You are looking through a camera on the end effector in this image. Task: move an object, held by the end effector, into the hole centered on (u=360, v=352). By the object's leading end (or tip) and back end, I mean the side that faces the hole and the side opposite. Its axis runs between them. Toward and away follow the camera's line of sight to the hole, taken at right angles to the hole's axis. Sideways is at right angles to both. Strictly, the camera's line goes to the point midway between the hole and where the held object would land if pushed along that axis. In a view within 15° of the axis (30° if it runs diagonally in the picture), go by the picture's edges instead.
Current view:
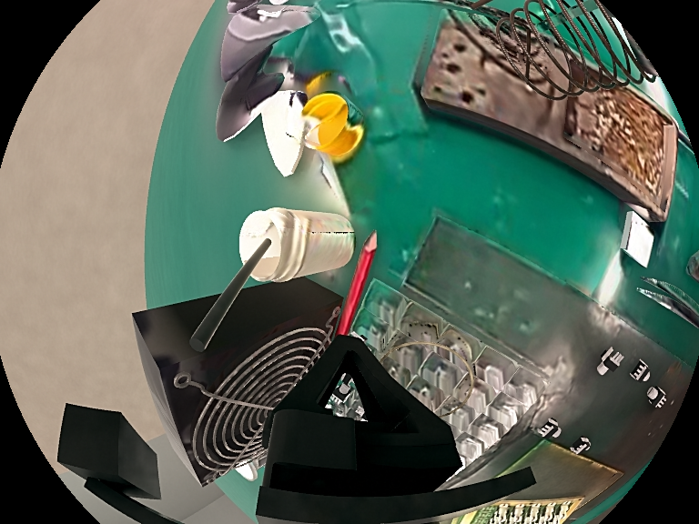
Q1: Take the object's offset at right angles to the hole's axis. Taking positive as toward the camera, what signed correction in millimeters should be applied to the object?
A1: -9 mm
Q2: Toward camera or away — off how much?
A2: 9 mm toward the camera.
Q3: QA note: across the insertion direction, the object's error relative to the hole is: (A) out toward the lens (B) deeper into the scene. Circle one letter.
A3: A
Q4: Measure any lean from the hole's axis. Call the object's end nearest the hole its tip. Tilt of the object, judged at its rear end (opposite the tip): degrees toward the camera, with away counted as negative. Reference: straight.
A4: -7°
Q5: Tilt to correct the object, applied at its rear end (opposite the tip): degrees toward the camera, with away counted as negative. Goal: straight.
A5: 7°
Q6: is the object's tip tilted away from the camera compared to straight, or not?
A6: no
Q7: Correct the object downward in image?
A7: Yes
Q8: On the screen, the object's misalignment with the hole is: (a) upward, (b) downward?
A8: (a) upward
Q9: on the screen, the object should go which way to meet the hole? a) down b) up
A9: a
